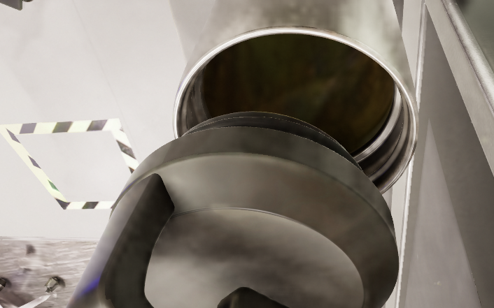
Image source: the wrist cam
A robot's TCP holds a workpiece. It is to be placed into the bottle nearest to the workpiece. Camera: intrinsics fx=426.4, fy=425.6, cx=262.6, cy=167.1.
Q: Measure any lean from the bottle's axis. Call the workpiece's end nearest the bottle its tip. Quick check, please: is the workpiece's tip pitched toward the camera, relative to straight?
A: No
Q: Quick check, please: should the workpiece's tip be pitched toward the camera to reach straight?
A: Yes
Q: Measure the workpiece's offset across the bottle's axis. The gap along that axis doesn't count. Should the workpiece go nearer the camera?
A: Yes
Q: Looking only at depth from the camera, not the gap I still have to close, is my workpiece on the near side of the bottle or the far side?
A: It's on the far side.
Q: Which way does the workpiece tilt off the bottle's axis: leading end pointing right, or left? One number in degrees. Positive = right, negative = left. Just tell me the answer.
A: +1
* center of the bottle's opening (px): [291, 141]
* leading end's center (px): [262, 194]
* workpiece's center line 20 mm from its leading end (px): [254, 242]
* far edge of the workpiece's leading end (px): [256, 257]
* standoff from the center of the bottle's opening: 9 mm
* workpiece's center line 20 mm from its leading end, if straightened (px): [255, 246]
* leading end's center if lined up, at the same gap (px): [289, 162]
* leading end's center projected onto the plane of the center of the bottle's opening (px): [266, 173]
